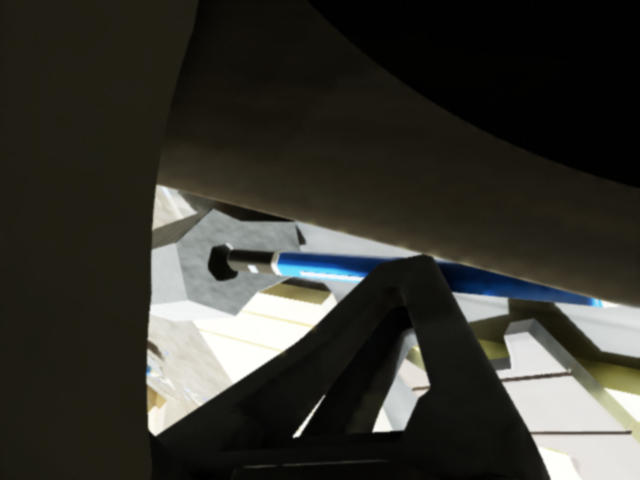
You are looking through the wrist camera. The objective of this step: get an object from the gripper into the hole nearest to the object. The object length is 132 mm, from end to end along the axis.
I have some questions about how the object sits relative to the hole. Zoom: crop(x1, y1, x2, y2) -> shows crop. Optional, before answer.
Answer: crop(160, 200, 280, 320)
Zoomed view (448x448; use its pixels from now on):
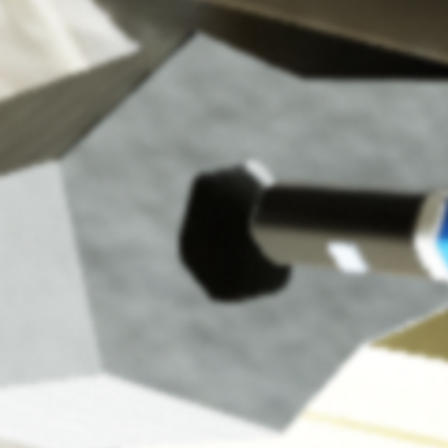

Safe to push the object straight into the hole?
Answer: No. Swing the object's tail end 10 deg up in the image and 6 deg toward the camera, pivoting on its leading end. Then slide it straight in.

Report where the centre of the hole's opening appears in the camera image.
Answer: (240, 233)

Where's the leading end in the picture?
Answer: (275, 219)

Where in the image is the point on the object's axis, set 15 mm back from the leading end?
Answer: (385, 228)

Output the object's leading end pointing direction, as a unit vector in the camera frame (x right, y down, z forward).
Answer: [-0.73, -0.03, 0.68]

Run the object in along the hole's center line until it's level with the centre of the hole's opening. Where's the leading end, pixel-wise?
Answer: (224, 230)

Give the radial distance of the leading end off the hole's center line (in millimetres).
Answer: 1.7 mm
